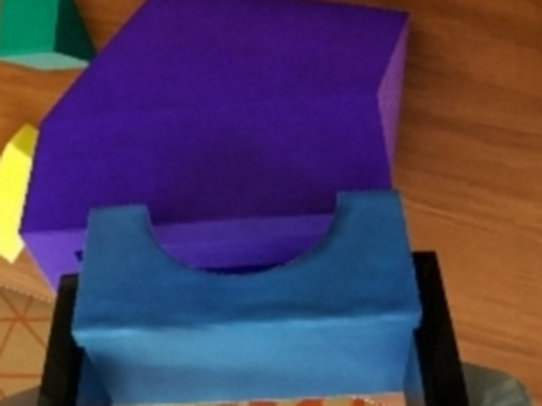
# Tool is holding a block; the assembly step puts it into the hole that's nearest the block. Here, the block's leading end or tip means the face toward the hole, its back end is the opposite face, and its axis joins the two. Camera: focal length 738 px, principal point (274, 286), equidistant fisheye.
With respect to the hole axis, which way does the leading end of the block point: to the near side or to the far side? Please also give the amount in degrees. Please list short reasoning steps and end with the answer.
Leading end at (248, 242)
20 mm back along its center line: (249, 325)
If it were straight, that would be at (250, 329)
The difference has a component of 4.4 px to the near side
At about 2.4 px/mm, that's 4.4 / 2.4 = 1.8 mm
Its back end leans asin(1.8 / 20) = 5° that way, so its leading end points to the far side
Final answer: 5° to the far side
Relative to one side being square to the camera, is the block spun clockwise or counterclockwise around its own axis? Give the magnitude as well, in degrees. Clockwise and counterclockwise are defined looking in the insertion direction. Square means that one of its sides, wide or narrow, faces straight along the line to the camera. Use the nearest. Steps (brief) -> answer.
Across its leading end, its midline runs from (106, 252) to (394, 234)
Square to the camera, that would run from (104, 245) to (393, 241)
So it's rolled about 4° counterclockwise
Final answer: 4° counterclockwise
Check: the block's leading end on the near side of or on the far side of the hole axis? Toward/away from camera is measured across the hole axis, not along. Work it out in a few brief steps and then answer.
Leading end at (248, 242), hole at (211, 275)
Gap along the axis ≈ 9.6 mm
Pushed straight in, it lands at (248, 205)
Its miss has a component of 70.1 px to the near side
Scale that way ≈ 2.42 px/mm
Offset = 70.1 / 2.42 = 29.0 mm
Final answer: Near side
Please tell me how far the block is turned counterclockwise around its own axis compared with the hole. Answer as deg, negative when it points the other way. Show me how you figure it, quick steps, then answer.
Across its leading end, its midline runs from (106, 252) to (394, 234)
Matched to the hole, that would run from (106, 253) to (395, 233)
So it's rolled about 1° clockwise
Final answer: -1
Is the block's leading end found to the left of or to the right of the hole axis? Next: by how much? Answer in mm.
8.3 mm right
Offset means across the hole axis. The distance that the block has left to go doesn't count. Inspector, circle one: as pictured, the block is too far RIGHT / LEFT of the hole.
Right
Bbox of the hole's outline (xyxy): [73, 232, 337, 312]
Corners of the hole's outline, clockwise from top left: (73, 251), (337, 232), (337, 298), (106, 312)
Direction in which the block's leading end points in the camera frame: [-0.03, -0.81, 0.58]
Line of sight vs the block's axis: 51°
